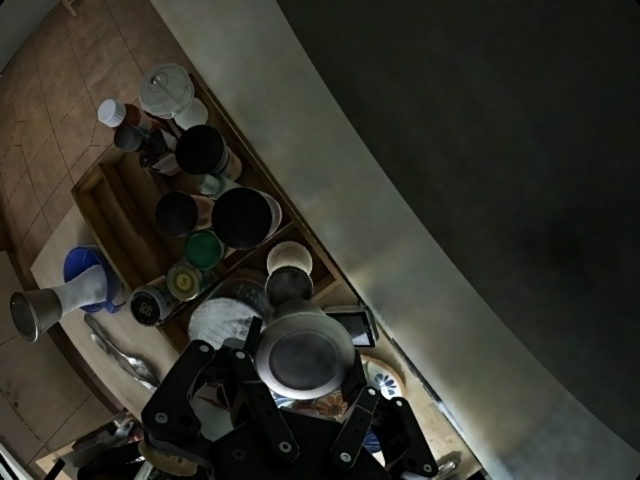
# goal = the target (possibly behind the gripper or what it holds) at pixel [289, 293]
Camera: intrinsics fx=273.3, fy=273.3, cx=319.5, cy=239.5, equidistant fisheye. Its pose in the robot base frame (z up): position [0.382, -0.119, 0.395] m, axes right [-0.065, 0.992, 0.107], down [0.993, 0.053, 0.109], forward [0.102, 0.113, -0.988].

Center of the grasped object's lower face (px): (298, 326)
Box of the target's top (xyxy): [266, 270, 312, 314]
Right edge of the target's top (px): (312, 292)
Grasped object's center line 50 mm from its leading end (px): (303, 353)
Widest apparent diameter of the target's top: 46 px
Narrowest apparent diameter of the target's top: 44 px
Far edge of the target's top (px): (290, 315)
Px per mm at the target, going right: 1.1
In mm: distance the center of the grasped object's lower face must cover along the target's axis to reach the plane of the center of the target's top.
Can't tell exactly from this far: roughly 22 to 49 mm. A closer look would help.
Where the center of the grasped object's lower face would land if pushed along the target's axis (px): (297, 311)
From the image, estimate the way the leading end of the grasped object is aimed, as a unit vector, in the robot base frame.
[0.04, -0.03, -1.00]
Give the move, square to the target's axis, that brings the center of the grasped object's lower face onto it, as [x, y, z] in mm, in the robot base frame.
[-18.2, -8.1, 0.0]
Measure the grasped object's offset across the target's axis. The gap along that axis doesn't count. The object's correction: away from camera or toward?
Toward the camera.
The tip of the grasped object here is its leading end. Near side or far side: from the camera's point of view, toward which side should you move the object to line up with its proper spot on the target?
Near side
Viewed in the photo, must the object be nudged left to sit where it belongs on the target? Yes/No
Yes
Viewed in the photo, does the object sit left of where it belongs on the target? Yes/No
No
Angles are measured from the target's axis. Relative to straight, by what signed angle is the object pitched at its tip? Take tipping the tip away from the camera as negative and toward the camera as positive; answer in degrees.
-2°
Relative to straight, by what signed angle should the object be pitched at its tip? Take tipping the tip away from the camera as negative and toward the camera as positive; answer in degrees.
+2°
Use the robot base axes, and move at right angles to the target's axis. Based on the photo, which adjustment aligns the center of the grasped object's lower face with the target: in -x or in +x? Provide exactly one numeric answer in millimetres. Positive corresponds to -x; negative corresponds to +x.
18.2
